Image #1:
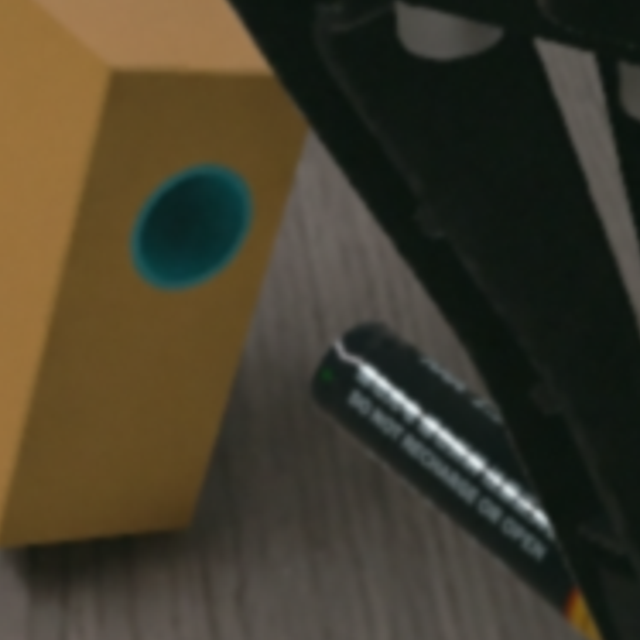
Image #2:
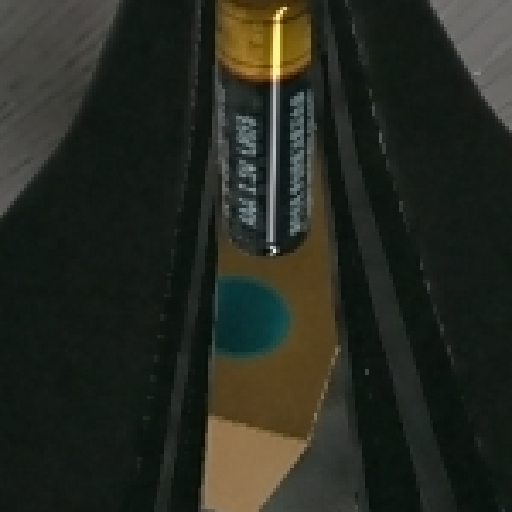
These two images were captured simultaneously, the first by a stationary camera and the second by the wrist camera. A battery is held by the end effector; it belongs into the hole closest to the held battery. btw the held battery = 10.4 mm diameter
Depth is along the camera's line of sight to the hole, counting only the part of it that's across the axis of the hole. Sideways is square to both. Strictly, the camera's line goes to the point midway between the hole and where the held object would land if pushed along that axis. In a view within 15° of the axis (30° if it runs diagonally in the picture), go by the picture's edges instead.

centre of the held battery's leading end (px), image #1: (346, 362)
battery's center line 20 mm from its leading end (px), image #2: (266, 128)
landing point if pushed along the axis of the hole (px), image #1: (199, 225)
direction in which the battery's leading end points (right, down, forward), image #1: [-0.62, -0.58, 0.52]
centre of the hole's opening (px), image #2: (238, 316)
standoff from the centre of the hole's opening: 27.5 mm
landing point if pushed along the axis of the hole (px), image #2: (232, 317)
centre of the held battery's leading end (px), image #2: (267, 229)
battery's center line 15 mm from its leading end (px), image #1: (459, 454)
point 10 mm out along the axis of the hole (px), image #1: (242, 275)
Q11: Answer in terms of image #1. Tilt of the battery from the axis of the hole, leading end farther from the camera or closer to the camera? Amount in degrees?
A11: 12° closer
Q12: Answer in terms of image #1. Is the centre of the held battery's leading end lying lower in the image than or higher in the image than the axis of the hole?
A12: higher
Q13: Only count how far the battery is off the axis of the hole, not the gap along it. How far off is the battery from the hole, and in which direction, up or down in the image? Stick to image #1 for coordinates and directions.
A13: 0.7 mm up
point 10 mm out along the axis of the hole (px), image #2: (250, 287)
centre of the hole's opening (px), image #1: (192, 228)
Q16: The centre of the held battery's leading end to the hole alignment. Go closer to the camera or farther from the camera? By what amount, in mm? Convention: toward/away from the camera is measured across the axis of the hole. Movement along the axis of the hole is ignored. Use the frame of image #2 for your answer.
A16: 0.4 mm farther
